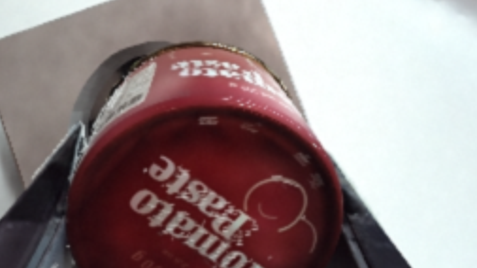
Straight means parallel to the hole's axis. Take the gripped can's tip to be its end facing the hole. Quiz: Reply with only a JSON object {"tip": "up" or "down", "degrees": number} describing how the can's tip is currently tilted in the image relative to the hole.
{"tip": "up", "degrees": 22.0}
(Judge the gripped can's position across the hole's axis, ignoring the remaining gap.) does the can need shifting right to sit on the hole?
no
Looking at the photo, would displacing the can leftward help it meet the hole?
Yes
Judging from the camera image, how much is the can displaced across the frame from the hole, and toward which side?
11 mm toward the right
